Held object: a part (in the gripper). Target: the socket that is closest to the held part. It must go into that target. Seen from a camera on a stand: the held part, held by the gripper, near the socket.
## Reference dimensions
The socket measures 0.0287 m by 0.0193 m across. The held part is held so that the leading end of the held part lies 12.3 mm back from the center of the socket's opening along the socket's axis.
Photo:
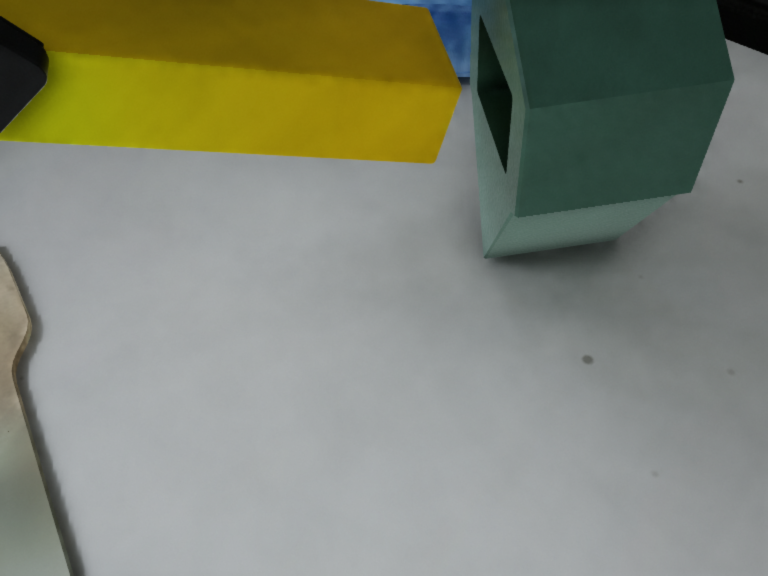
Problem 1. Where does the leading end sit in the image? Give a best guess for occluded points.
(432, 85)

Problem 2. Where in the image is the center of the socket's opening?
(492, 93)

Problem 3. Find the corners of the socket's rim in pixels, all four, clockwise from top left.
(479, 12), (512, 96), (506, 176), (477, 91)

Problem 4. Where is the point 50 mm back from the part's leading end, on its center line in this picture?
(171, 61)

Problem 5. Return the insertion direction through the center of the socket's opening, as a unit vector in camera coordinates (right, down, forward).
[0.99, -0.14, 0.01]

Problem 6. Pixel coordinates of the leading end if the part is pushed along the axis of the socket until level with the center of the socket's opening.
(492, 76)

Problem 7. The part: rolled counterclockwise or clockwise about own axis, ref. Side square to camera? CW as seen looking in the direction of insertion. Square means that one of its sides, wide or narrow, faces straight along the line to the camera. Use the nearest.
clockwise

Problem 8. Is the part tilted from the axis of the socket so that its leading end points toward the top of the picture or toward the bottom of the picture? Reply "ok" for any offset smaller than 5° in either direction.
down

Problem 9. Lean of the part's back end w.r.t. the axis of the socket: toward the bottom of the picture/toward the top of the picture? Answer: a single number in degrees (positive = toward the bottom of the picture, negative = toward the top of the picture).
-12

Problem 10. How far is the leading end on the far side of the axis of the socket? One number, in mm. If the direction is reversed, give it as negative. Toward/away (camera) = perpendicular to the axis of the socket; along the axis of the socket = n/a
-1.6

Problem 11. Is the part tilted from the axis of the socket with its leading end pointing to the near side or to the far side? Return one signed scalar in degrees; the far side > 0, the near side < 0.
14

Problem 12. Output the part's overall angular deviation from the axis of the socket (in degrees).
18°
